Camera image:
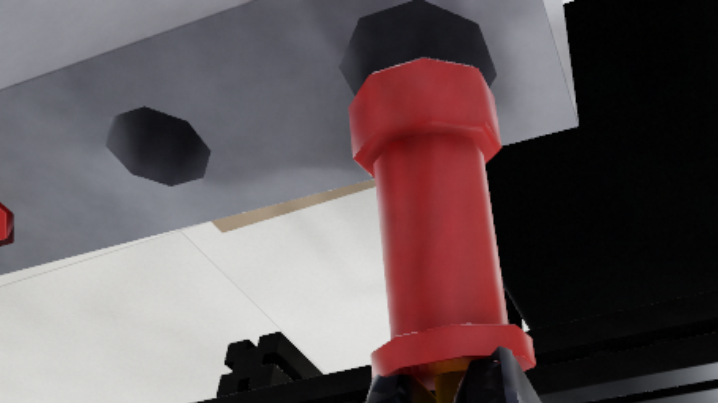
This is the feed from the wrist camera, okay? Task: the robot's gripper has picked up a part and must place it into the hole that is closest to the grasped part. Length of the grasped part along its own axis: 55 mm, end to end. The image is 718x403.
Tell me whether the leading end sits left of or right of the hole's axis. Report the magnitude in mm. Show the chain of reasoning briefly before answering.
Leading end at (421, 95), hole at (418, 71)
Gap along the axis ≈ 6.5 mm
Pushed straight in, it lands at (423, 68)
Its miss has a component of 4.7 px right
Scale that way ≈ 6.84 px/mm
Offset = 4.7 / 6.84 = 0.7 mm
=> Right, 0.7 mm
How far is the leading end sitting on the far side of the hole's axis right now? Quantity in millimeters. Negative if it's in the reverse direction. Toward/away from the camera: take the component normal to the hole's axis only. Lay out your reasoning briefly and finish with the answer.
Leading end at (421, 95), hole at (418, 71)
Gap along the axis ≈ 6.5 mm
Pushed straight in, it lands at (423, 68)
Its miss has a component of 3.4 px towards the camera
Scale that way ≈ 5.76 px/mm
Offset = 3.4 / 5.76 = 0.6 mm
=> -0.6
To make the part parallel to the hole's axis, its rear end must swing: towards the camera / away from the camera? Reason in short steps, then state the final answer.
If it were straight, the part would be seen about 38° from end-on
It's seen about 58° from end-on
Its rear end leans 58 - 38 = 20° away from the camera, so its leading end points towards the camera
=> Towards
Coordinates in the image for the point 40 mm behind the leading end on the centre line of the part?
(455, 375)
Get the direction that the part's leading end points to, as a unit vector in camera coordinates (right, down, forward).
[-0.11, -0.95, 0.30]
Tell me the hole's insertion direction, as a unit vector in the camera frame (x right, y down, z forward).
[0.03, -0.78, 0.62]
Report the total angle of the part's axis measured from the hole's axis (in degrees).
22 degrees
